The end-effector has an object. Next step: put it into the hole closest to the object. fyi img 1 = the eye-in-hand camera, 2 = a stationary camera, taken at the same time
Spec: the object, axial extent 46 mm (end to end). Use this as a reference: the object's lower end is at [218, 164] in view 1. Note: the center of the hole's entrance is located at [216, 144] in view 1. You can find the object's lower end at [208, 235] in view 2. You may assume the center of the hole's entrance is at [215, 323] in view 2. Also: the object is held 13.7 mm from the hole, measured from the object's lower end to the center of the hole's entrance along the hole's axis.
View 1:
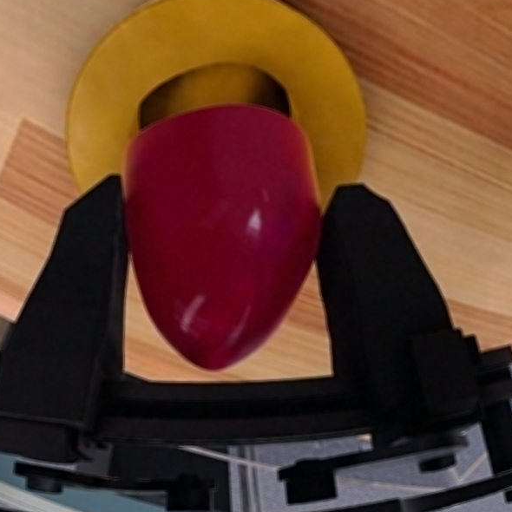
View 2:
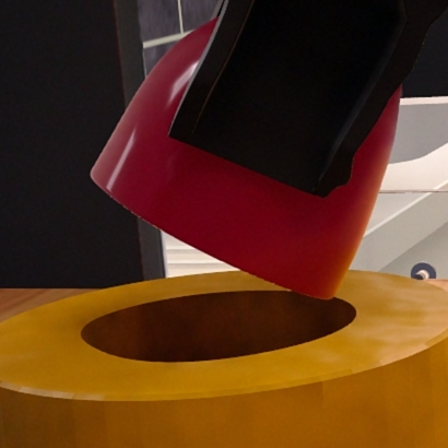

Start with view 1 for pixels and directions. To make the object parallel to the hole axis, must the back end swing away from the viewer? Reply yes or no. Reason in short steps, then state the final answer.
If it were straight, the object would be seen about 21° from end-on
It's seen about 53° from end-on
Its back end leans 53 - 21 = 32° away from the viewer, so its leading end points toward the viewer
Final answer: No
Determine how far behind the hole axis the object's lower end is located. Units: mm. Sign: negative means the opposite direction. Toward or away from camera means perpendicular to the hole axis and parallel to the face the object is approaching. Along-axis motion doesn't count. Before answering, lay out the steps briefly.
View 1: leading end at [218, 164], hole at [216, 144]
View 2: leading end at [208, 235], hole at [215, 323]
Let g be the gap along the axis, d the offset away from view 1's camera, and s the offset to the right in view 1
s ≈ 0.2 mm
In view 1 it looks 4.7 mm out along the axis: 0.32 g + 0.95 d = 4.7
In view 2 it looks 13.4 mm out along the axis: 0.97 g + 0.02 d + 0.24 s = 13.4
Solving: g = 13.8 mm, d = 0.3 mm
Final answer: 0.3
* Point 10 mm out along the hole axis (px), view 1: [217, 157]
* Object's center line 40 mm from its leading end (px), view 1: [228, 332]
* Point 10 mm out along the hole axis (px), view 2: [209, 259]
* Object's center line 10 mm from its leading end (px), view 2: [238, 177]
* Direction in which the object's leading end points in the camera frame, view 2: [-0.45, 0.89, 0.11]
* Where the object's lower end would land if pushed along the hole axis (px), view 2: [217, 322]
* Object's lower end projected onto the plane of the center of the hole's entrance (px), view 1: [217, 145]
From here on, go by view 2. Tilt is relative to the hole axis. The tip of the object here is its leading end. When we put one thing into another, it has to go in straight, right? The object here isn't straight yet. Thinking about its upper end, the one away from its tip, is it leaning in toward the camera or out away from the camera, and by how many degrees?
Out away from the camera, 3 degrees.
